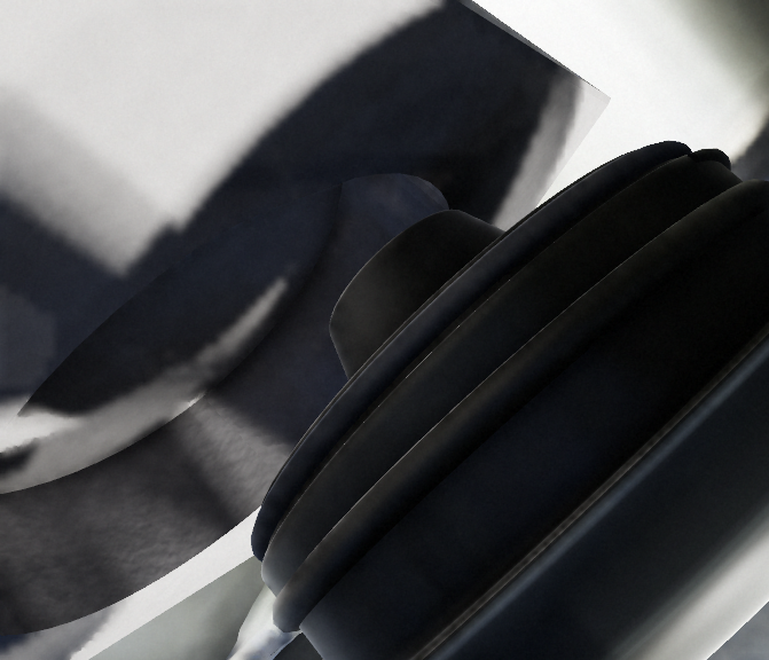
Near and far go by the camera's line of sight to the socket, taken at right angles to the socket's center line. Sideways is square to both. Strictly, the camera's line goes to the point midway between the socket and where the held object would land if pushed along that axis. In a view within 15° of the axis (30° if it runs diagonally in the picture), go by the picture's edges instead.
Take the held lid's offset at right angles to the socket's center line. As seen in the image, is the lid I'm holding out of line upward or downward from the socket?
upward
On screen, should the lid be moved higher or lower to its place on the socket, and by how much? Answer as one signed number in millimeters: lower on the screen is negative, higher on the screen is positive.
-26 mm
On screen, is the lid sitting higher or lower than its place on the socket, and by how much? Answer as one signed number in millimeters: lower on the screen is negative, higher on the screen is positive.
+26 mm
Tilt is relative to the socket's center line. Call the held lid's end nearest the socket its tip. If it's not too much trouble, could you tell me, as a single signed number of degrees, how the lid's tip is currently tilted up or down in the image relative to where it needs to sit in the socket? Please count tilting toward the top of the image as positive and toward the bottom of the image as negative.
+5°
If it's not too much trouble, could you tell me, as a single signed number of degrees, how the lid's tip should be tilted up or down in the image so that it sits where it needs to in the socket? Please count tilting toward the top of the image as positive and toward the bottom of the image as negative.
-5°
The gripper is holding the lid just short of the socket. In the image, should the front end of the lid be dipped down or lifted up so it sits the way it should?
down
